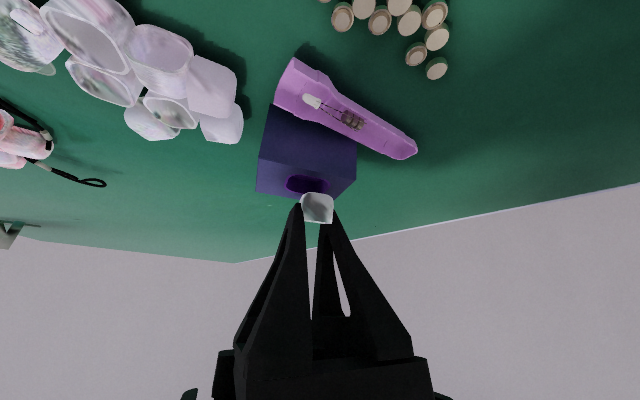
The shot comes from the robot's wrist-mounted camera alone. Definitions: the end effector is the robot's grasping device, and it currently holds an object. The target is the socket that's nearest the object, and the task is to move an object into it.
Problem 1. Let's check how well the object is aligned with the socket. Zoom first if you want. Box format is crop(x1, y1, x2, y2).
crop(250, 150, 350, 250)
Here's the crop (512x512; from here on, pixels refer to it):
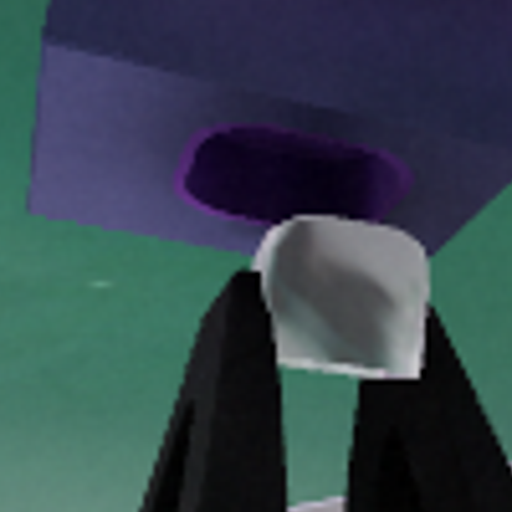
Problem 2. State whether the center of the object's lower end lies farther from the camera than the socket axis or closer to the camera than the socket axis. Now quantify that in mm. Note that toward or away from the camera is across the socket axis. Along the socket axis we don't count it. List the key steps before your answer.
Leading end at (345, 230), socket at (290, 184)
Gap along the axis ≈ 2.4 mm
Pushed straight in, it lands at (346, 212)
Its miss has a component of 22.4 px farther from the camera
Scale that way ≈ 3.66 px/mm
Offset = 22.4 / 3.66 = 6.1 mm
So: Farther, 6.1 mm
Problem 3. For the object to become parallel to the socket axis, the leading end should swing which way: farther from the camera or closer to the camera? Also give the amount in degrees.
Farther, 13°
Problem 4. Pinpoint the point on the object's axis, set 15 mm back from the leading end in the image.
(328, 355)
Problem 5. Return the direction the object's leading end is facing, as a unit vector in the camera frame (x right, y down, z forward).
[0.13, -0.98, 0.16]
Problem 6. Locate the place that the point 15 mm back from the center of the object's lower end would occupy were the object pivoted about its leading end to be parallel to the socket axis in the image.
(335, 350)
